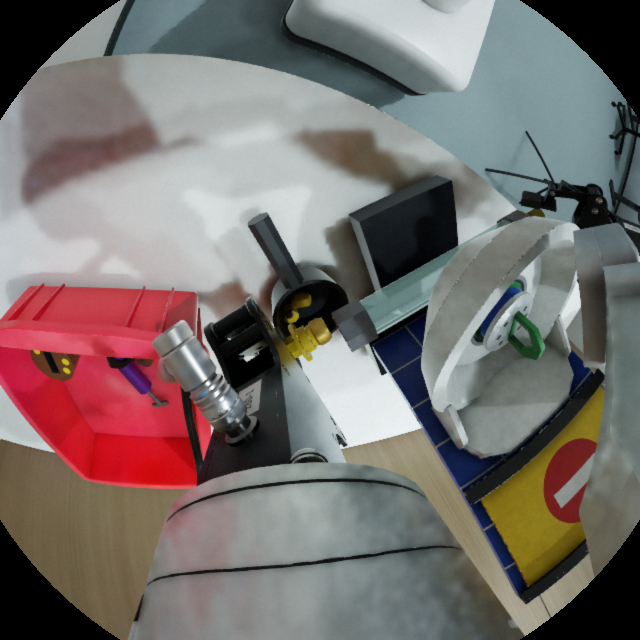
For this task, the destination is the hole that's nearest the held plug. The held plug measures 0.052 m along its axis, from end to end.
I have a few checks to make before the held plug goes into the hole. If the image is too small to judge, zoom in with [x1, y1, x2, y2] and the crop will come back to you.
[270, 260, 370, 360]
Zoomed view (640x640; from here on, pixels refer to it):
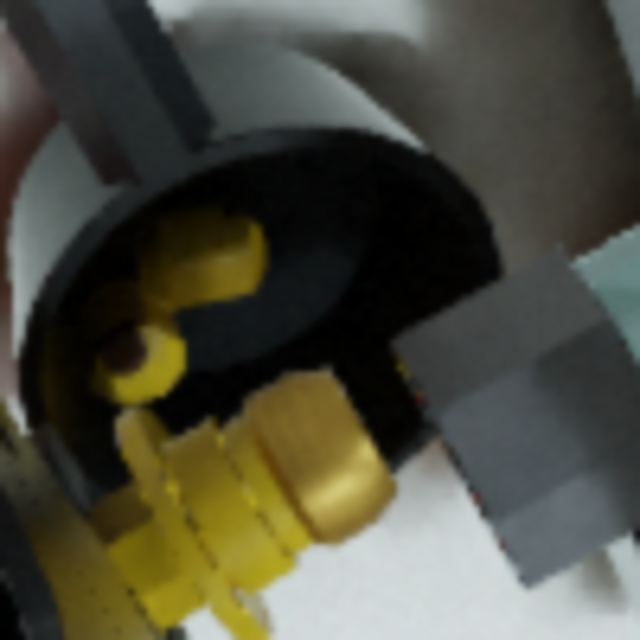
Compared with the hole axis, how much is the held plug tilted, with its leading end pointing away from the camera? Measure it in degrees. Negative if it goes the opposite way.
1
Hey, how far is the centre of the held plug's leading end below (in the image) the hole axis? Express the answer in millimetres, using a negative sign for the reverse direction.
-7.8
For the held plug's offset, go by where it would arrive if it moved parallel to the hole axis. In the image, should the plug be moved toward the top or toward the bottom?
Bottom
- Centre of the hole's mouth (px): [455, 465]
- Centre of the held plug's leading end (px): [365, 429]
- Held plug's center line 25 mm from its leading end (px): [159, 548]
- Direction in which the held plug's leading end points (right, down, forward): [0.87, -0.50, -0.02]
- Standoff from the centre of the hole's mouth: 6.4 mm
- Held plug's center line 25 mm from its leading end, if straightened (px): [157, 544]
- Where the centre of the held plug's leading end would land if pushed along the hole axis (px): [419, 399]
